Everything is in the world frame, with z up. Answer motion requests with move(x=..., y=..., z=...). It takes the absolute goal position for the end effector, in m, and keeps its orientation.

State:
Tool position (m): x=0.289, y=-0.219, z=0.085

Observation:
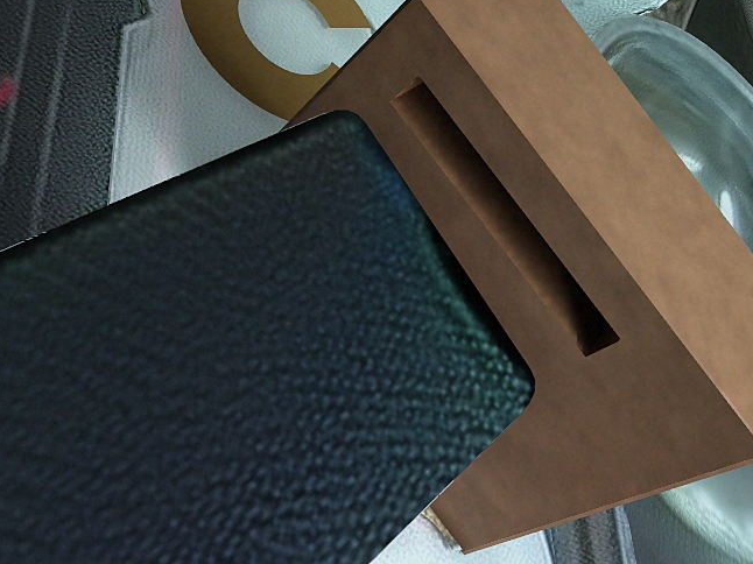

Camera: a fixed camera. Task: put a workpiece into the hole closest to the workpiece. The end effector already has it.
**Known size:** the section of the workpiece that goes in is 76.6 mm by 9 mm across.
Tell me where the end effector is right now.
x=0.289, y=-0.219, z=0.085
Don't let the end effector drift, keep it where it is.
move(x=0.289, y=-0.219, z=0.085)
